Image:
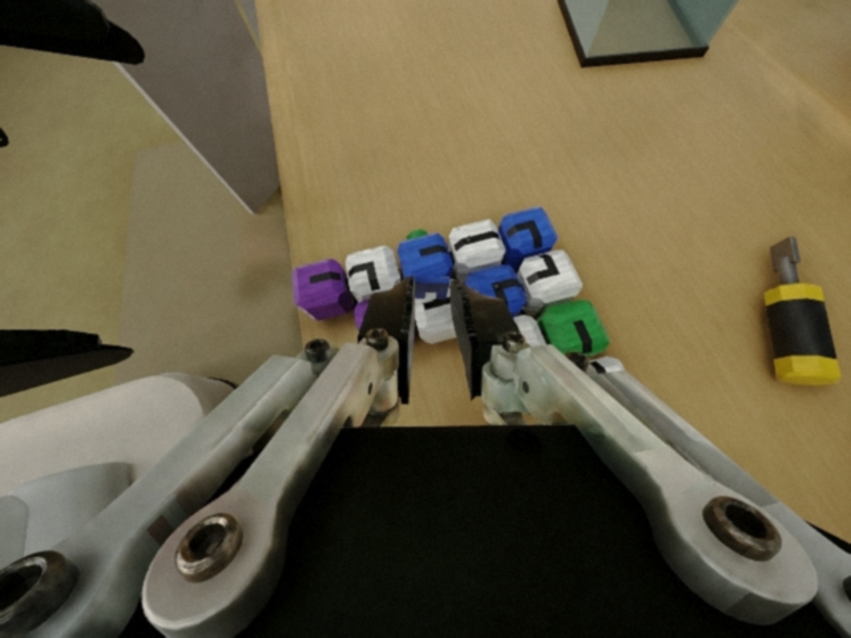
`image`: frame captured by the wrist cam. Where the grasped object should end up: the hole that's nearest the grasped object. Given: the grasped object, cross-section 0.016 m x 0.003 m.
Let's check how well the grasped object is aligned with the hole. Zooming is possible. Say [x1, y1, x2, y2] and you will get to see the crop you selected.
[380, 230, 520, 370]
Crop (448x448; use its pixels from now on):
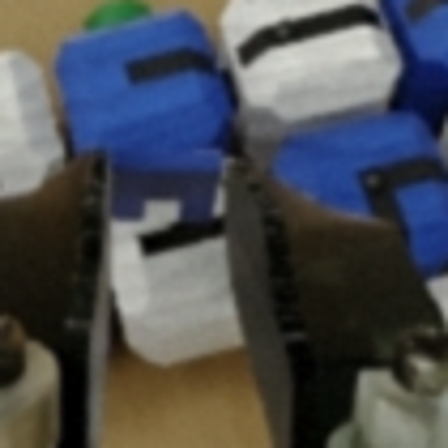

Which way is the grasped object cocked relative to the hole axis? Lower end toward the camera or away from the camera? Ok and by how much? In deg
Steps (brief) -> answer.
If it were straight, the grasped object would be seen about 24° from end-on
It's seen about 21° from end-on
Its rear end leans 24 - 21 = 3° toward the camera, so its lower end points away from the camera
Answer: 3° away

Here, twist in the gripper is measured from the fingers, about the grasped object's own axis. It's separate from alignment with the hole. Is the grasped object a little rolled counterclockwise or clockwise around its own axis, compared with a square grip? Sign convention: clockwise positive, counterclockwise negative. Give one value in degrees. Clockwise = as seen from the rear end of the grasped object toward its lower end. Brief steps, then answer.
Across its lower end, its midline runs from (114, 218) to (208, 219)
Square in the fingers, that would run from (114, 218) to (208, 218)
So it's rolled about 0°
Answer: 0

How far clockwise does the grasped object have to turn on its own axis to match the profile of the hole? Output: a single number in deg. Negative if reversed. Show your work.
Across its lower end, its midline runs from (114, 218) to (208, 219)
Matched to the hole, that would run from (115, 229) to (206, 208)
So it's rolled about 14° clockwise
Answer: -14

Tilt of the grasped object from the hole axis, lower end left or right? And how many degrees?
4° left

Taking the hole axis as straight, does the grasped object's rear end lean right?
Yes

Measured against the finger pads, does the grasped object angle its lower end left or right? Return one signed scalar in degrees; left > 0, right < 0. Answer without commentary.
0

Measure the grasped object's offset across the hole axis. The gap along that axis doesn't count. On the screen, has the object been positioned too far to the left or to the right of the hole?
It has been positioned too far to the left.

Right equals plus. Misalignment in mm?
-4.6 mm

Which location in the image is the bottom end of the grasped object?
(161, 218)

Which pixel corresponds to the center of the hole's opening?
(190, 232)

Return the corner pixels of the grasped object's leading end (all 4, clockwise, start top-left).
(114, 212), (208, 212), (208, 225), (114, 224)

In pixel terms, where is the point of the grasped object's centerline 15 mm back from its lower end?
(164, 180)

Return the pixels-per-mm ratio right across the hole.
6.1

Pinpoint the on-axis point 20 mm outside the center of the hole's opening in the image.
(189, 177)

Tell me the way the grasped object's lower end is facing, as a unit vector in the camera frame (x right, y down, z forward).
[-0.01, 0.30, 0.95]

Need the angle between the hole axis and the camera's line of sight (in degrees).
23

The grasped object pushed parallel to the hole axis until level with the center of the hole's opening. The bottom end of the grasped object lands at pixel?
(162, 231)

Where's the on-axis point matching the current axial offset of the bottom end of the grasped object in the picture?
(189, 219)
